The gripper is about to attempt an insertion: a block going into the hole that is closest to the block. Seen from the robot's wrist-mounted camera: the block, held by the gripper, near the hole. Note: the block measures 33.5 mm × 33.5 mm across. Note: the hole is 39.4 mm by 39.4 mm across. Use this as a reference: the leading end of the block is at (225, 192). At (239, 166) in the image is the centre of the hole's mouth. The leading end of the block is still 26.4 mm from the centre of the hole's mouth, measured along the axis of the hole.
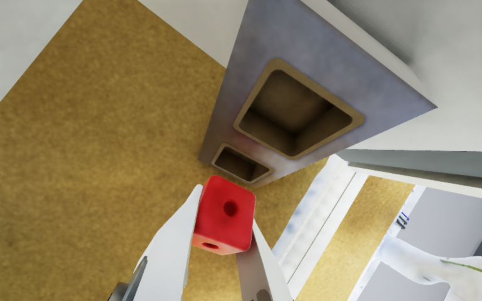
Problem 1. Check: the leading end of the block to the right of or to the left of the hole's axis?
Left

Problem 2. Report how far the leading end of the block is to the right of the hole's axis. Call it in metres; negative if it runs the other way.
-0.0027

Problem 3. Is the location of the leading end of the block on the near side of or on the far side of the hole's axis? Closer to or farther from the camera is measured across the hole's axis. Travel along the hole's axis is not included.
Near side

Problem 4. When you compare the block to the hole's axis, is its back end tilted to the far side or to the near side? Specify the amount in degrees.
Near side, 13°

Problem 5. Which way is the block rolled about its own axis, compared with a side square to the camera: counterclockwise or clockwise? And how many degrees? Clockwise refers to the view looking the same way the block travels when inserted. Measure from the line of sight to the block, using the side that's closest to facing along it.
Clockwise, 19°

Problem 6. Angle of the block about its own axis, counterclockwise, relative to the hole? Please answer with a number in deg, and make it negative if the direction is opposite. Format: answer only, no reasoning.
-5

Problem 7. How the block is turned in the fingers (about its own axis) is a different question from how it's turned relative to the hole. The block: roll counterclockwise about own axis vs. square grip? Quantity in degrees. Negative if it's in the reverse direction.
3

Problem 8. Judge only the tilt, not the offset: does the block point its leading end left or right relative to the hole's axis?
Left
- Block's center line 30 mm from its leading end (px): (212, 238)
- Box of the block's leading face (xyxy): [197, 171, 257, 207]
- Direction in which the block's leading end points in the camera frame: [0.17, -0.68, 0.71]
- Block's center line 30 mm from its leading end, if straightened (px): (206, 238)
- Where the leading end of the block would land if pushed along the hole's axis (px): (237, 162)
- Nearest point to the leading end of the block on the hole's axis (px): (227, 195)
